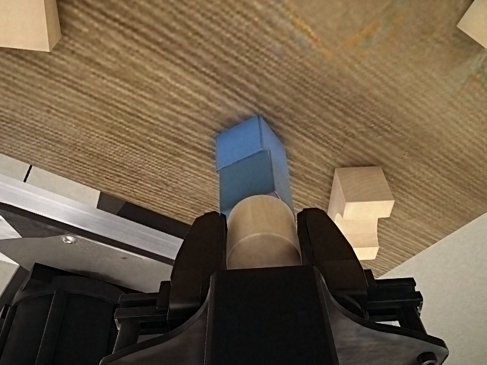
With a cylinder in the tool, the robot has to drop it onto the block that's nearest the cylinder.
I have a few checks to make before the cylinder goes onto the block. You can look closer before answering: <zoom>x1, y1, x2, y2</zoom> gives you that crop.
<zoom>110, 70, 380, 340</zoom>
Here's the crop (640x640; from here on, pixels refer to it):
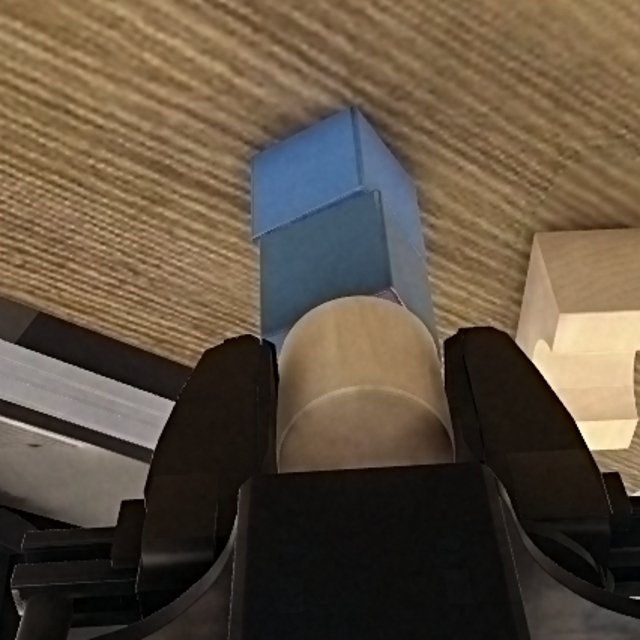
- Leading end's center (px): [358, 364]
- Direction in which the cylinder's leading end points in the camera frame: [-0.01, -0.45, 0.89]
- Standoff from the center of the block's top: 15 mm
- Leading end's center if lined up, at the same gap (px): [360, 415]
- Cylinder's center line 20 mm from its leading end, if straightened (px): [366, 455]
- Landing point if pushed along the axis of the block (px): [352, 302]
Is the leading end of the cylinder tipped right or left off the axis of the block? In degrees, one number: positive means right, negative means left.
0
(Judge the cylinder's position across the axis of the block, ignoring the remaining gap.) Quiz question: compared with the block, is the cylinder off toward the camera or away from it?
Toward it
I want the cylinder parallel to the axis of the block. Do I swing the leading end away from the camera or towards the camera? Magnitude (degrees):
20 degrees towards
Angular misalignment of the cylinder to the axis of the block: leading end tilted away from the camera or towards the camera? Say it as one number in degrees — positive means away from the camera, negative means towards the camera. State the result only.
20
